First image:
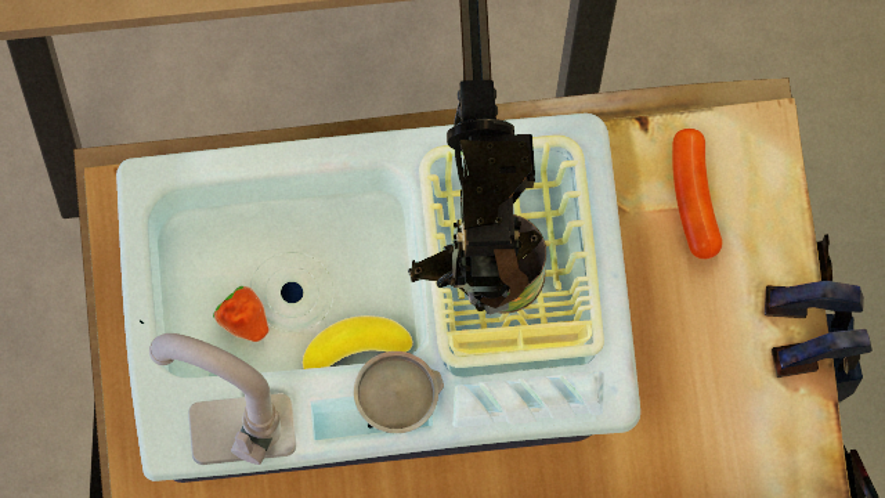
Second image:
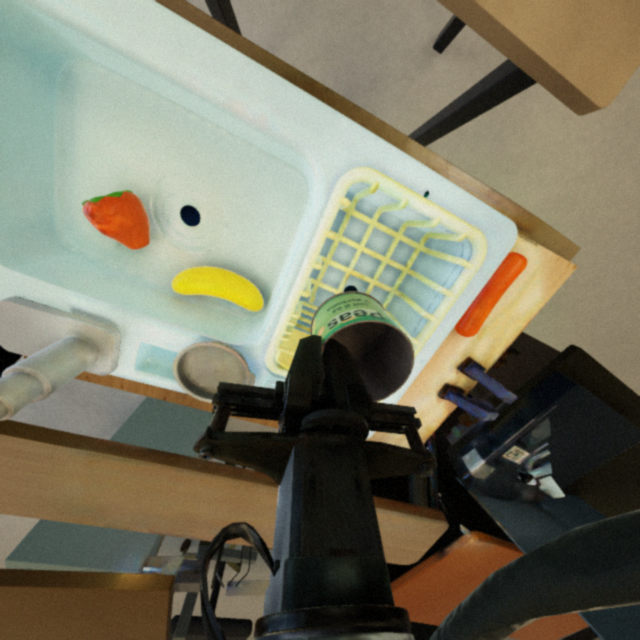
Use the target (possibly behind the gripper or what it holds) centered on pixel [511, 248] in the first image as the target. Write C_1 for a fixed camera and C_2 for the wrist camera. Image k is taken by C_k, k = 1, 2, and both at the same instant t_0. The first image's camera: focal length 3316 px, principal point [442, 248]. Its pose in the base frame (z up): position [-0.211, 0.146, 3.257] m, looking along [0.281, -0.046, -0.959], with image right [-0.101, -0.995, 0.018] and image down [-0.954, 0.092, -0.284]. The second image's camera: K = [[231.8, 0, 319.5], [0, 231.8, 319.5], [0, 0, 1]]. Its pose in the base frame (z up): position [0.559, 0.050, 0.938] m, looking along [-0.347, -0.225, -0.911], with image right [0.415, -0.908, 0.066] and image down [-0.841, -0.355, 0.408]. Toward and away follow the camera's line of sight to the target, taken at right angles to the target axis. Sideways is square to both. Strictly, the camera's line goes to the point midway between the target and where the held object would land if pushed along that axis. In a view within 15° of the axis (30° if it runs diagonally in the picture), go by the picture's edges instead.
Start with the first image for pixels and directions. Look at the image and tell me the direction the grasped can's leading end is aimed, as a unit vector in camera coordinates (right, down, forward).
[-0.01, 0.29, 0.96]
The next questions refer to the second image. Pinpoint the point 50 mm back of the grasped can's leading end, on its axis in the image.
[363, 361]
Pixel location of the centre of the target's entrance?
[368, 310]
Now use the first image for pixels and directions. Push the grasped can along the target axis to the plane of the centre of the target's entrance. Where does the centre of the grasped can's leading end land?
[503, 274]
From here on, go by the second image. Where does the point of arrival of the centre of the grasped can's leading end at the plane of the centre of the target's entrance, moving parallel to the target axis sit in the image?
[348, 327]
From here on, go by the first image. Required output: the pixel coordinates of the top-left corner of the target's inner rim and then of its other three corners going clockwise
[426, 154], [573, 141], [597, 344], [448, 358]
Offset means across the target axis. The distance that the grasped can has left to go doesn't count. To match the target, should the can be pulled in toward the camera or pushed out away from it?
Pushed out
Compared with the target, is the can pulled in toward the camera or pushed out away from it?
Pulled in
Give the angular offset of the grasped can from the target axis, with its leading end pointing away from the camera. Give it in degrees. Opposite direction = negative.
0
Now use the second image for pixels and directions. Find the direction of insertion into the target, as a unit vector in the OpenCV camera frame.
[-0.07, -0.41, 0.91]
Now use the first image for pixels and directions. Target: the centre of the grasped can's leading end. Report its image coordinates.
[503, 273]
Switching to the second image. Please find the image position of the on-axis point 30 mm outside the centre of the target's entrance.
[379, 326]
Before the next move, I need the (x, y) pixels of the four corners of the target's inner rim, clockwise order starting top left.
[354, 170], [486, 245], [377, 401], [268, 366]
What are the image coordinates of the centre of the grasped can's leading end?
[349, 328]
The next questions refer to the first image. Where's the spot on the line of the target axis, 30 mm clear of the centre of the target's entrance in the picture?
[512, 237]
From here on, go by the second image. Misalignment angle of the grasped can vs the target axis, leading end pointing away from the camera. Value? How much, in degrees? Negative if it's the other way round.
1
